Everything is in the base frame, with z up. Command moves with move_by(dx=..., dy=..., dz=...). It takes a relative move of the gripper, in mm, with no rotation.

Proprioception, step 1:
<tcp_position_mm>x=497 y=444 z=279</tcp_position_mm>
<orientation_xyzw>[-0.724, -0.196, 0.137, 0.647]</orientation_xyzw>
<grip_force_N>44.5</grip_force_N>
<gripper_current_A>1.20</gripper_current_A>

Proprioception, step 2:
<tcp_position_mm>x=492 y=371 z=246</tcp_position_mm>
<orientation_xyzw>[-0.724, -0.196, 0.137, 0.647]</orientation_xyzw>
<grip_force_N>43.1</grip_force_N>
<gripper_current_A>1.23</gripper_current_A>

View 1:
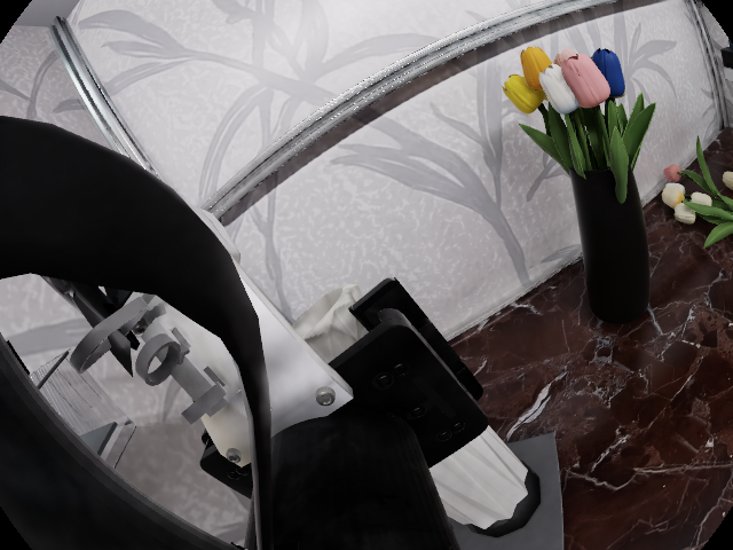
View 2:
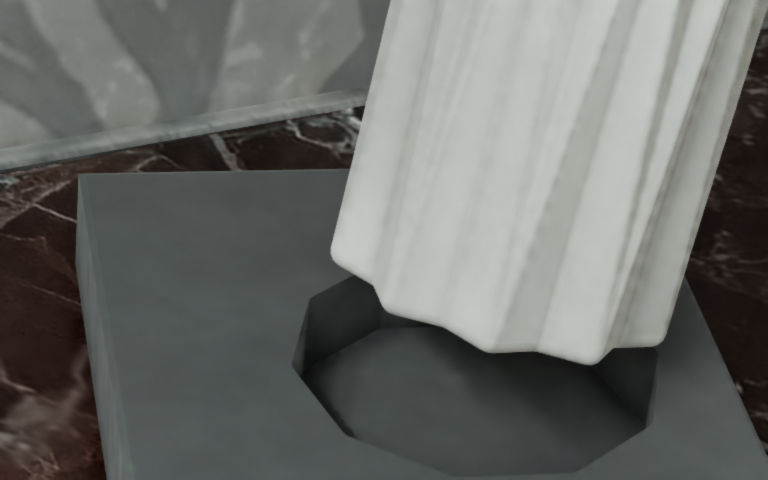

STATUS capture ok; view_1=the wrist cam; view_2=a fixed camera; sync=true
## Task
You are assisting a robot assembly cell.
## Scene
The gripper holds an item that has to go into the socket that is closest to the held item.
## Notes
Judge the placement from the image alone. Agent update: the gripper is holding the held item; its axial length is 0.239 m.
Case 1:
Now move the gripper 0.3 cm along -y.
move_by(dx=0, dy=-3, dz=0)
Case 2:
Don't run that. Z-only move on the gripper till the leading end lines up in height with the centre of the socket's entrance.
move_by(dx=0, dy=0, dz=-18)
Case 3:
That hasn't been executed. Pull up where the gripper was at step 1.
x=497 y=444 z=279
